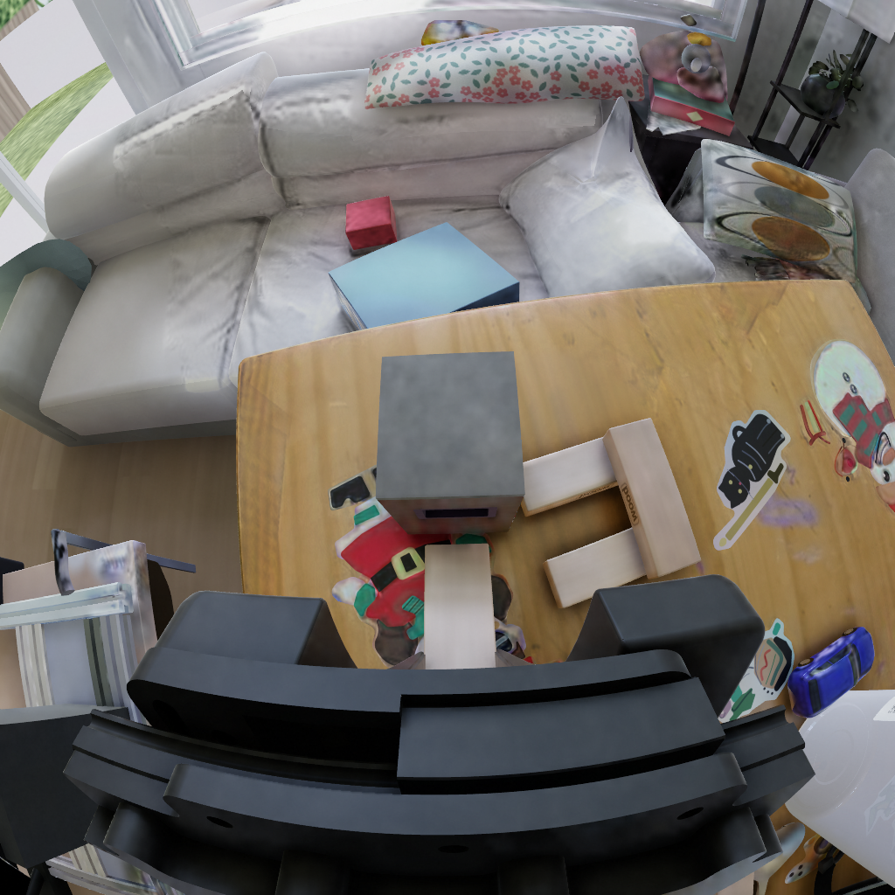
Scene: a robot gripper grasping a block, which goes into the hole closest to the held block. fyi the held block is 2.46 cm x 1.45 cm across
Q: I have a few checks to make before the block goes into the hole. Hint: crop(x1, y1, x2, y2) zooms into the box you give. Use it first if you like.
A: crop(310, 480, 560, 730)
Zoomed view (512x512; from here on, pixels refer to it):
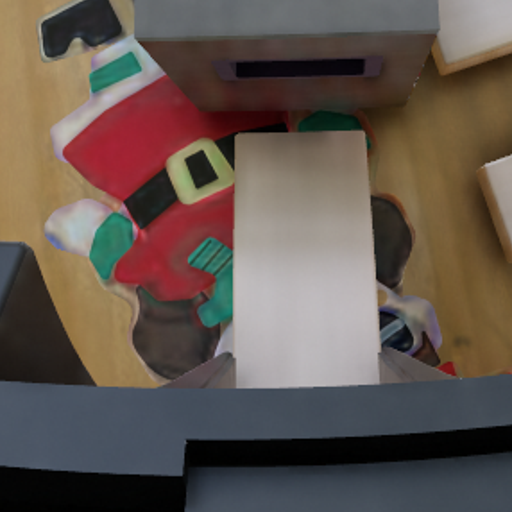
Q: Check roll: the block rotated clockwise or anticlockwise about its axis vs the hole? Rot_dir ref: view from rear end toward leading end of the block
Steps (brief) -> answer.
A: Across its leading end, its midline runs from [237, 150] to [363, 147]
Matched to the hole, that would run from [237, 151] to [363, 145]
So it's rolled about 2° clockwise
So: Clockwise
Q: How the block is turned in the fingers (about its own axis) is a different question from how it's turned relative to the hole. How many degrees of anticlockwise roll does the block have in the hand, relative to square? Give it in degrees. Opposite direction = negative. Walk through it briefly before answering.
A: Across its leading end, its midline runs from [237, 150] to [363, 147]
Square in the fingers, that would run from [237, 150] to [363, 146]
So it's rolled about 1° clockwise
So: -1
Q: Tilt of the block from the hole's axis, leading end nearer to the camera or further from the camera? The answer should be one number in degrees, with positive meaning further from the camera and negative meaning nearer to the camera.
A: 23
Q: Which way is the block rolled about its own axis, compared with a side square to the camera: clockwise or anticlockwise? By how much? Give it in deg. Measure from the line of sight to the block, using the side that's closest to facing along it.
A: Clockwise, 1°
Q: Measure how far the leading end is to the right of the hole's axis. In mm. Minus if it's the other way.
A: 0.0
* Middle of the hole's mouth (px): [298, 68]
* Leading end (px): [300, 149]
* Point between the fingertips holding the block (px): [300, 369]
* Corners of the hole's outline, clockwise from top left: [227, 62], [366, 58], [363, 74], [236, 78]
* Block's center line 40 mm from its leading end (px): [306, 344]
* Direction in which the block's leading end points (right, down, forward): [-0.02, -0.73, 0.68]
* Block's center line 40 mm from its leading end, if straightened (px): [303, 353]
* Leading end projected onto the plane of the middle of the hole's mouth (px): [298, 71]
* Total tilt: 23°
